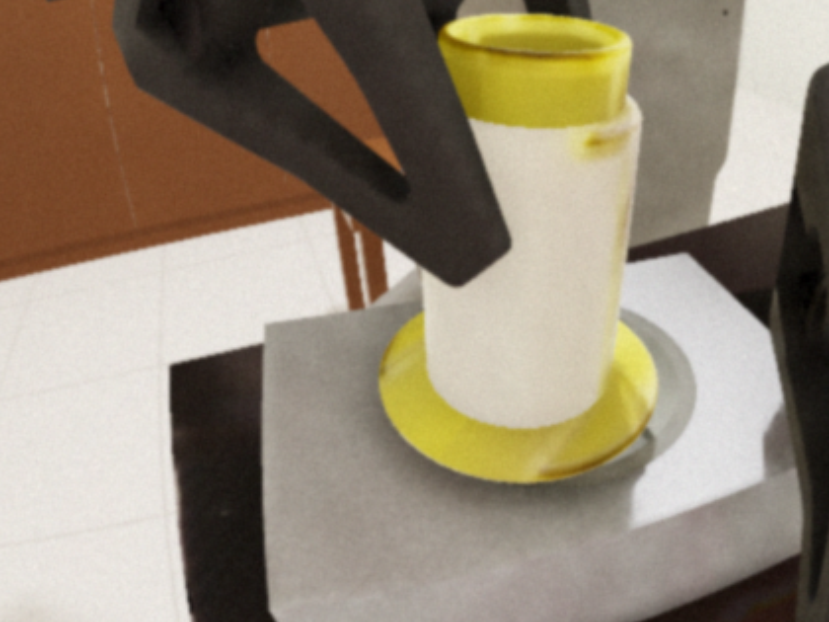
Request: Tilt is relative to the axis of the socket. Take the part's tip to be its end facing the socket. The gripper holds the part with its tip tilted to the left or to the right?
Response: The tip is tilted to the left.
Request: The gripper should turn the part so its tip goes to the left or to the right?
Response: So the tip goes to the right.
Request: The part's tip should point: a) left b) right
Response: b
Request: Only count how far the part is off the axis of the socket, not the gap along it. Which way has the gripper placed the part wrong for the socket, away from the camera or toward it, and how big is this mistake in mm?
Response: Toward the camera, 11 mm.
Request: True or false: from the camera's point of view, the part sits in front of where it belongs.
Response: True
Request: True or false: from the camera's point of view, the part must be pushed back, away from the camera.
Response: True
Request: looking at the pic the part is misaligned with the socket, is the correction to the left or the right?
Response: to the right
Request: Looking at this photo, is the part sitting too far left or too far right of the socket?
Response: It's sitting too far left.
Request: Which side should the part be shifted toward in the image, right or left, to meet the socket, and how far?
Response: Right, 7 mm
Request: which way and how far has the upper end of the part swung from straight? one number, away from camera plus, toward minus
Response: -1.5°
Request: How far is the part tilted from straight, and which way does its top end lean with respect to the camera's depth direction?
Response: 1.5 degrees, top end toward the camera
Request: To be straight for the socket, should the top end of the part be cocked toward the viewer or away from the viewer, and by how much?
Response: Away from the viewer, 1.5°
